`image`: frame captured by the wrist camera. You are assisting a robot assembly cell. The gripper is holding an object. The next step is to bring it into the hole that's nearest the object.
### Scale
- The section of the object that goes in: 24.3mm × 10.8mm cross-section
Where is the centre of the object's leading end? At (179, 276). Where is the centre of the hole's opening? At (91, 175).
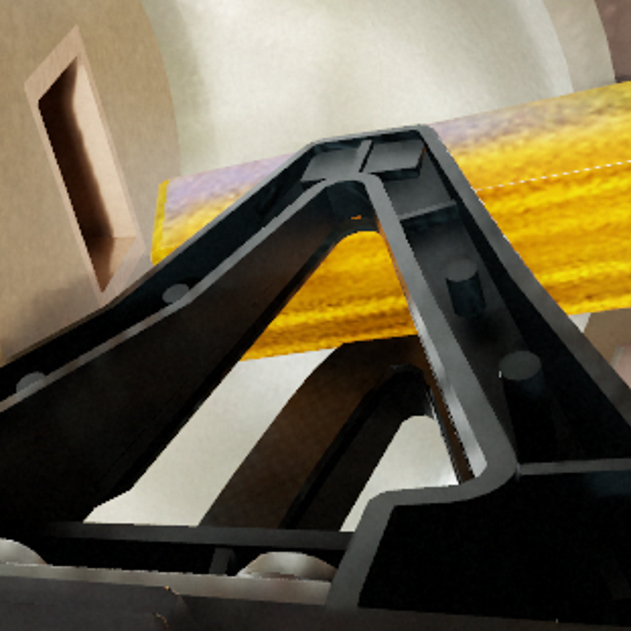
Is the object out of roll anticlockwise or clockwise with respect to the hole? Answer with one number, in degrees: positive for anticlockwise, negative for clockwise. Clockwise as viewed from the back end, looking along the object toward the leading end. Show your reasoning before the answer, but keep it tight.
Across its leading end, its midline runs from (176, 311) to (182, 242)
Matched to the hole, that would run from (172, 301) to (186, 251)
So it's rolled about 17° anticlockwise
=> 17
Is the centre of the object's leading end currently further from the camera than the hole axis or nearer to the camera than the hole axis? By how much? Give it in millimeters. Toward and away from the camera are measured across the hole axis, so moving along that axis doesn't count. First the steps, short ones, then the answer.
Leading end at (179, 276), hole at (91, 175)
Gap along the axis ≈ 9.8 mm
Pushed straight in, it lands at (108, 277)
Its miss has a component of 12.4 px further from the camera
Scale that way ≈ 3.58 px/mm
Offset = 12.4 / 3.58 = 3.5 mm
=> Further, 3.5 mm
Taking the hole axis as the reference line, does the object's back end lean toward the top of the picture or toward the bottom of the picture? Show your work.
Leading end at (179, 276)
30 mm back along its center line: (431, 238)
If it were straight, that would be at (431, 270)
The difference has a component of 31.0 px toward the top of the picture
At about 8.96 px/mm, that's 31.0 / 8.96 = 3.5 mm
Its back end leans asin(3.5 / 30) = 7° that way, so its leading end points toward the bottom of the picture
=> Up
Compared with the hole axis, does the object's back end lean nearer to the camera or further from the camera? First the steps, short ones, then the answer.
If it were straight, the object would be seen about 68° from end-on
It's seen about 73° from end-on
Its back end leans 73 - 68 = 5° further from the camera, so its leading end points nearer to the camera
=> Further
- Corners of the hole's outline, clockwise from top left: (79, 51), (136, 236), (102, 294), (36, 102)
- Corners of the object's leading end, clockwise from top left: (153, 182), (209, 295), (204, 362), (144, 252)
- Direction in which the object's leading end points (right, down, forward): [-0.93, 0.13, 0.35]
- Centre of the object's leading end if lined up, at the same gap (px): (164, 170)
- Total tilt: 9°
